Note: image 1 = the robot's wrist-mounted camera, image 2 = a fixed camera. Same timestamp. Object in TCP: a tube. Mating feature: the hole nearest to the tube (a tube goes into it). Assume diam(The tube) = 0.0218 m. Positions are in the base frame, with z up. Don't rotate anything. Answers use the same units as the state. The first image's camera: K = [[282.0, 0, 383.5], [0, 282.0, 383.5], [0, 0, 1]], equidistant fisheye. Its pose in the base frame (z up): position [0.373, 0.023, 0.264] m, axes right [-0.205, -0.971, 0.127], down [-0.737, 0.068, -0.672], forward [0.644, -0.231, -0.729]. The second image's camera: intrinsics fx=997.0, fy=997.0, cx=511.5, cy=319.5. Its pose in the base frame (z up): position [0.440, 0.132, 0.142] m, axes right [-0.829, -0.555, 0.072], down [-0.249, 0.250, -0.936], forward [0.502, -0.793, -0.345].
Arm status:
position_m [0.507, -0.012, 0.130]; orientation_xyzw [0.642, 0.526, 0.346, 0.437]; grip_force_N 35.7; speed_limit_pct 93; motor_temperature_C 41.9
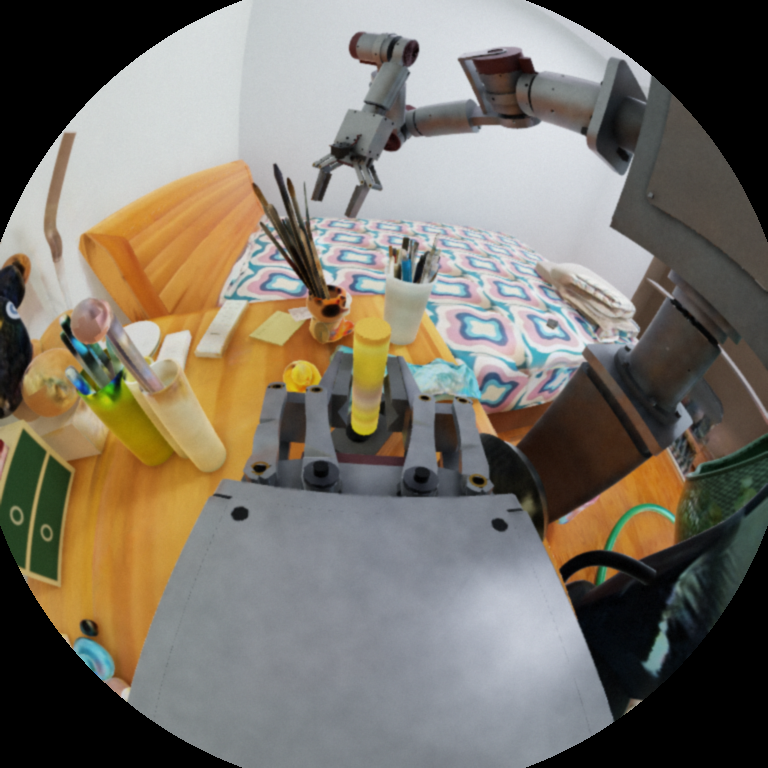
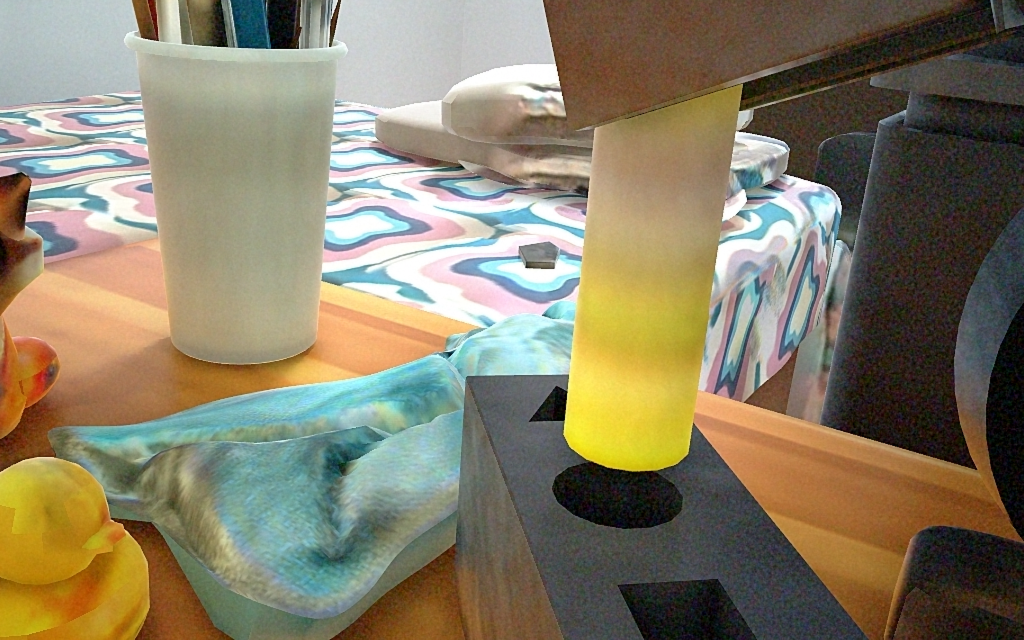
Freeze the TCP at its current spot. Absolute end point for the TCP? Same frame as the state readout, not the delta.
[0.507, -0.012, 0.130]
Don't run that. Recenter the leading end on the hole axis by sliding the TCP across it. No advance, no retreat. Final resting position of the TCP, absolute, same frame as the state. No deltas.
[0.505, -0.007, 0.130]
